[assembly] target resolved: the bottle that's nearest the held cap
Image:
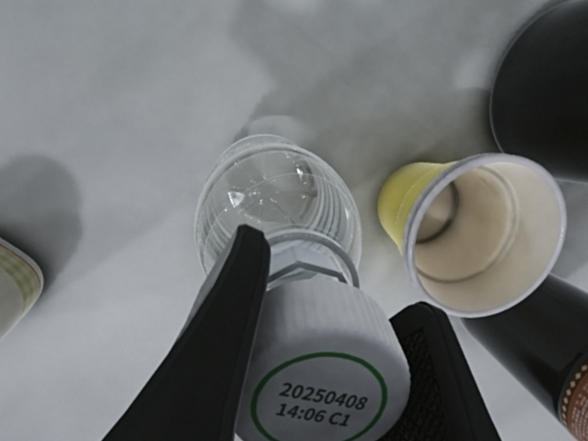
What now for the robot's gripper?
Swing the held cap's rear end 4 degrees right and 8 degrees towards the camera, pivoting on its leading end. Then push it straight on.

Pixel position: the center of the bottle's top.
x=303, y=318

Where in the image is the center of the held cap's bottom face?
x=309, y=349

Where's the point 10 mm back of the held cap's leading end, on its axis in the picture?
x=316, y=386

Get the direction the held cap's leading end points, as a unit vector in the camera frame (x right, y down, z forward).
[-0.12, -0.54, 0.84]

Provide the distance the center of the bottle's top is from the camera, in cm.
9.4 cm

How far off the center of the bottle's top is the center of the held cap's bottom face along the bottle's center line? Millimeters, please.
13.3 mm

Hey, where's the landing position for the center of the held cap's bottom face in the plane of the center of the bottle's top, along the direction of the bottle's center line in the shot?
x=300, y=318

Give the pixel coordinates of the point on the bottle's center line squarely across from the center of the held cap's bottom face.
x=313, y=349

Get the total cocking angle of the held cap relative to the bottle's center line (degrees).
9 degrees
